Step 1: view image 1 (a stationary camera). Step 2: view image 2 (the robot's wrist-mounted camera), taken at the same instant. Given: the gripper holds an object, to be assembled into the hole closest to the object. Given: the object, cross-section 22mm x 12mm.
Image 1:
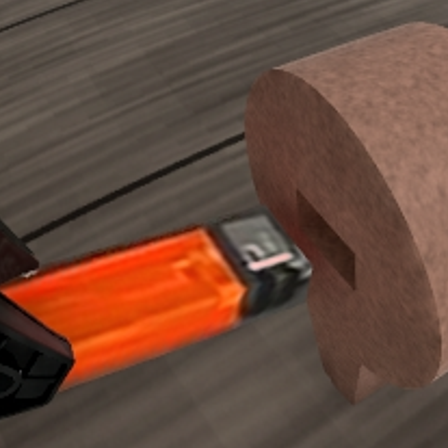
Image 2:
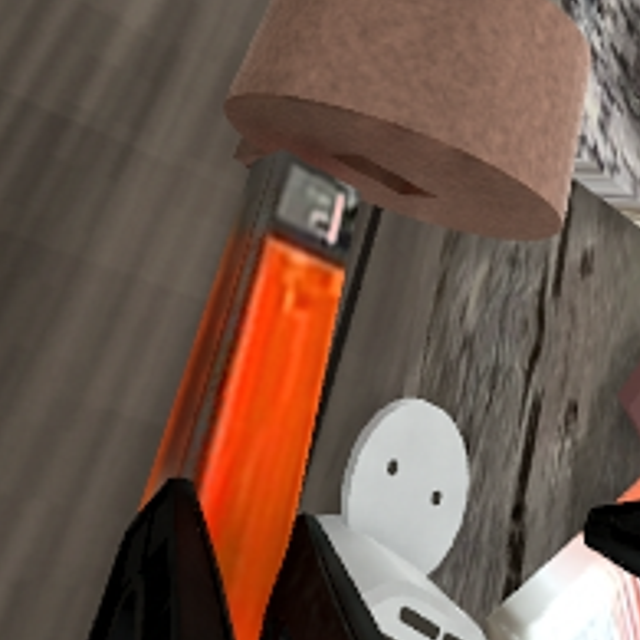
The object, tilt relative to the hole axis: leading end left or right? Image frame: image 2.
left

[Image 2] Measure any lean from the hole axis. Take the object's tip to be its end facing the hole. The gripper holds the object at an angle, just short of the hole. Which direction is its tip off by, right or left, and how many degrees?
Left, 6.1 degrees

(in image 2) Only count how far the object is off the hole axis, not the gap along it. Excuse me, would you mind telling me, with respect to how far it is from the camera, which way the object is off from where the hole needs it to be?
Too far from the camera

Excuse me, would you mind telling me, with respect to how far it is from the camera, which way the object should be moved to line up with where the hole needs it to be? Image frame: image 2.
Nearer the camera

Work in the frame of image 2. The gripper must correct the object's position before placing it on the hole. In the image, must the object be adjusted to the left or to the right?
To the right

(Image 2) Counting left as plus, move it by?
-15 mm

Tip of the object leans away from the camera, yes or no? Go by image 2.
Yes
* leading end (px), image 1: [284, 252]
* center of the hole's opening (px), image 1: [325, 239]
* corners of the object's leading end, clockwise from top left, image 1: [265, 204], [312, 266], [305, 302], [259, 241]
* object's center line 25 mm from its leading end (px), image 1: [188, 283]
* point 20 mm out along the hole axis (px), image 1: [245, 281]
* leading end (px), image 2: [307, 176]
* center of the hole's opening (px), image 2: [381, 175]
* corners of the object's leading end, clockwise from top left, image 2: [253, 160], [283, 148], [361, 191], [328, 200]
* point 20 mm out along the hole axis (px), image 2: [351, 270]
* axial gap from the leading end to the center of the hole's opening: 0.005 m
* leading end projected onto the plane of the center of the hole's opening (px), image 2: [315, 155]
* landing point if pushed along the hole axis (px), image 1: [302, 243]
